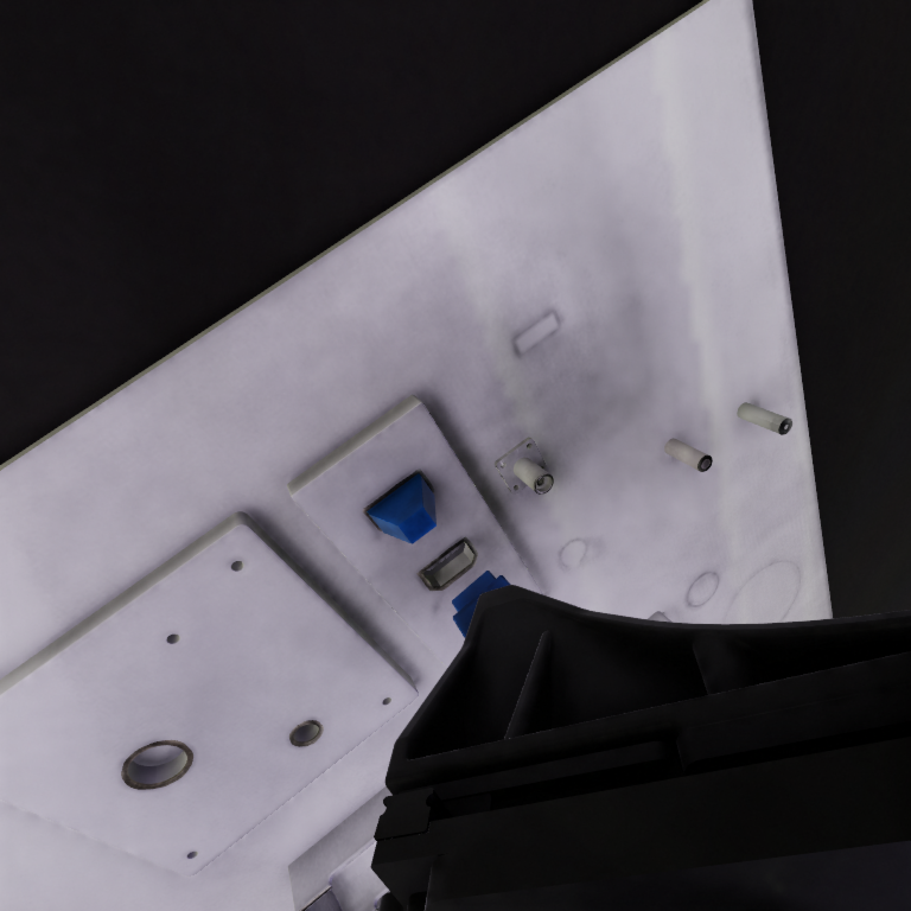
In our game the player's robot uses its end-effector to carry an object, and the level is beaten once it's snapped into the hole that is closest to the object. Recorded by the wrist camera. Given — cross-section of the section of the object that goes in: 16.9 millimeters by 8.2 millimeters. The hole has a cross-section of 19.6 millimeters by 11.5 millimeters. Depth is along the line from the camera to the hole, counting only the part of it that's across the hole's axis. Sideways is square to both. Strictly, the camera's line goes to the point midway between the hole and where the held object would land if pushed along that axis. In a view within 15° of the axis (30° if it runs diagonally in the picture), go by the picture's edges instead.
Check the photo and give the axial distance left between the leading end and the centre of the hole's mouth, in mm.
17.7 mm
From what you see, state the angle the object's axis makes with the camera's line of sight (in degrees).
33°
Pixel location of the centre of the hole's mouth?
(450, 566)
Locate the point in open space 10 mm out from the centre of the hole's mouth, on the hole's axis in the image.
(461, 582)
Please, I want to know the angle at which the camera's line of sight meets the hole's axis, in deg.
42°
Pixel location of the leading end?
(476, 592)
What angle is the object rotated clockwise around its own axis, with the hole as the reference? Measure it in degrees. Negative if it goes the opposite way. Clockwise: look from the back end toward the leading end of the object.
-4
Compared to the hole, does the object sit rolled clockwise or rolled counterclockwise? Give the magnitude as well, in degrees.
counterclockwise, 4°
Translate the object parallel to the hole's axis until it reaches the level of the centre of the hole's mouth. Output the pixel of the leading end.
(455, 564)
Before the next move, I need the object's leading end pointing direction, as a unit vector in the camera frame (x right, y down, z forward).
[-0.30, -0.22, 0.93]
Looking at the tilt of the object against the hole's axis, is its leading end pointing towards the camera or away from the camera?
away
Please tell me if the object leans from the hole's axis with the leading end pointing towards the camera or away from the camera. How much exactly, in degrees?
away, 13°
